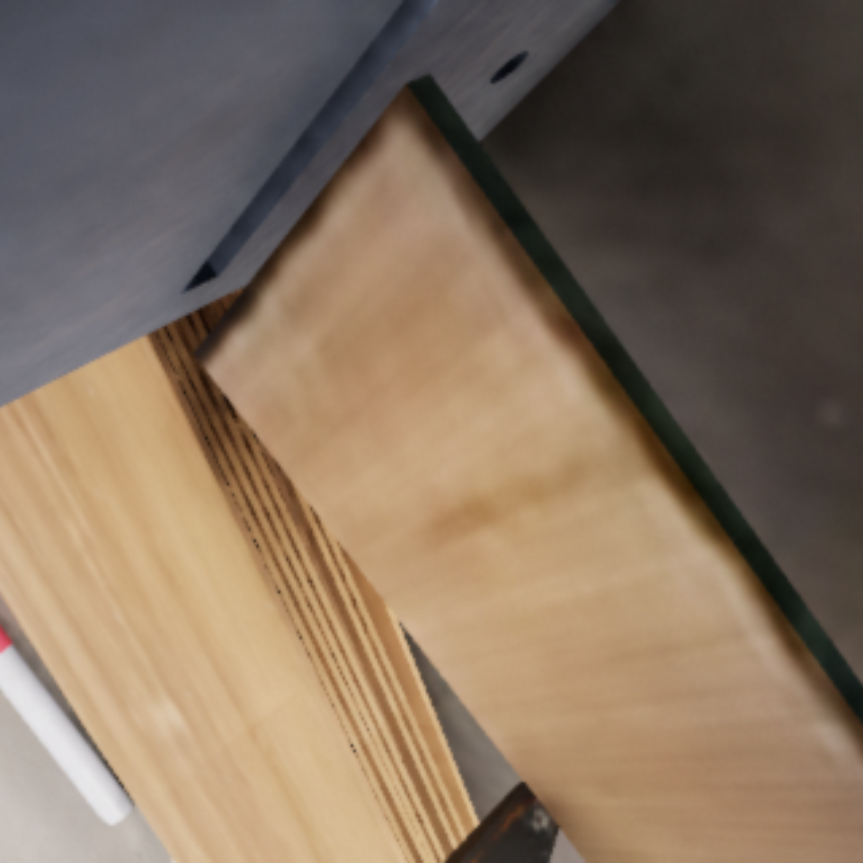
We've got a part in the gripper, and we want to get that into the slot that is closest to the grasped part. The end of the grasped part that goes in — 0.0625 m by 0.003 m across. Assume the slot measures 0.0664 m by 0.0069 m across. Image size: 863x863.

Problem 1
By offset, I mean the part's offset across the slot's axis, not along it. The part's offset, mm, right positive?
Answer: -10 mm
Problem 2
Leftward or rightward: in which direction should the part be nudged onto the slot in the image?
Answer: Rightward
